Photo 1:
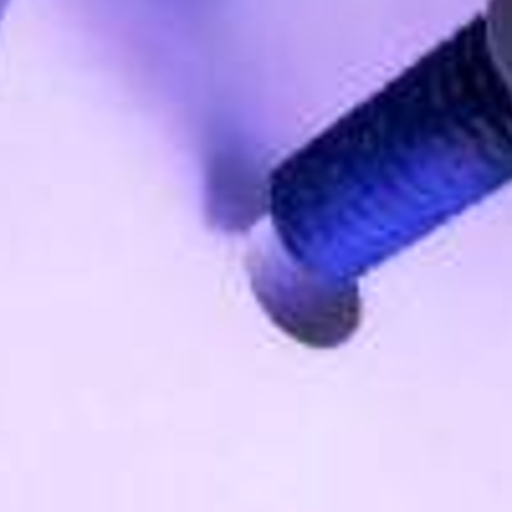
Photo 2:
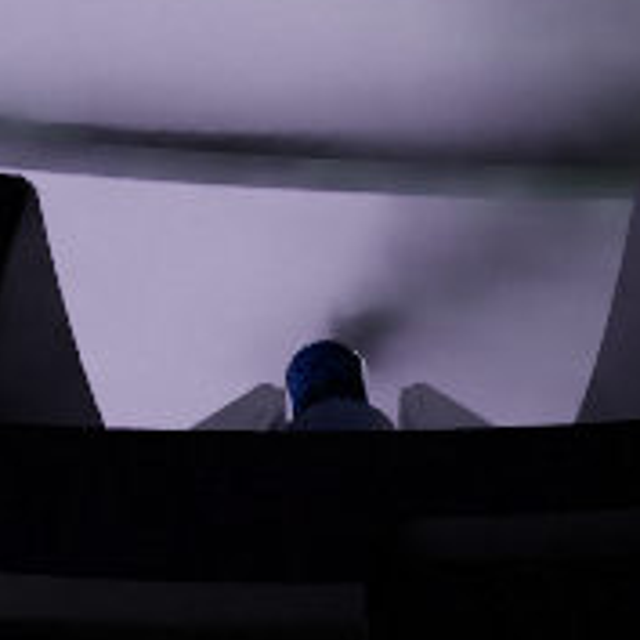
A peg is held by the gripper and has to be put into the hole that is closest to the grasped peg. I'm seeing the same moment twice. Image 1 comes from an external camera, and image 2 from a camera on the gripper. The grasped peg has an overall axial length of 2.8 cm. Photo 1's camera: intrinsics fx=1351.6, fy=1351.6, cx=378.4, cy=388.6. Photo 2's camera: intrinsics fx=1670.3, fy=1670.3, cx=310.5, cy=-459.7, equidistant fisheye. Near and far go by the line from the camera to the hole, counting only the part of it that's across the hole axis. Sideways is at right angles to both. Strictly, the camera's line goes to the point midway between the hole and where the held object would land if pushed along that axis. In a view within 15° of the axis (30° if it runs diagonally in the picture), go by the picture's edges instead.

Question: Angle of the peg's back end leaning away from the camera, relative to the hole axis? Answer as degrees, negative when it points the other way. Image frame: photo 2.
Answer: +2.2
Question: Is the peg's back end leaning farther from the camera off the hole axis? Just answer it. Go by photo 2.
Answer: yes
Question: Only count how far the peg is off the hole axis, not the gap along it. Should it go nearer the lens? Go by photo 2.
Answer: No
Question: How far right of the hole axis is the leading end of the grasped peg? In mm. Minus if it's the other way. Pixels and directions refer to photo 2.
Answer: -0.2
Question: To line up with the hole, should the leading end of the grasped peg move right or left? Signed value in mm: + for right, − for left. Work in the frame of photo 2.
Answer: +0.2
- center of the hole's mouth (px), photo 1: (305, 279)
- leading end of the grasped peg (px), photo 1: (316, 223)
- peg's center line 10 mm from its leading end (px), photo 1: (440, 138)
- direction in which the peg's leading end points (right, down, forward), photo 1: [-0.68, 0.37, 0.63]
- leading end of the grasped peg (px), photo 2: (323, 370)
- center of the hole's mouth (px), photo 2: (326, 378)
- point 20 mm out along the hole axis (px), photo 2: (340, 452)
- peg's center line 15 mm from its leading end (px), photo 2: (334, 430)
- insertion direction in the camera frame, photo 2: [-0.06, 0.10, 0.99]
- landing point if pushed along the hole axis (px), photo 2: (320, 353)
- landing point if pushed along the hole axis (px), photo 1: (262, 263)
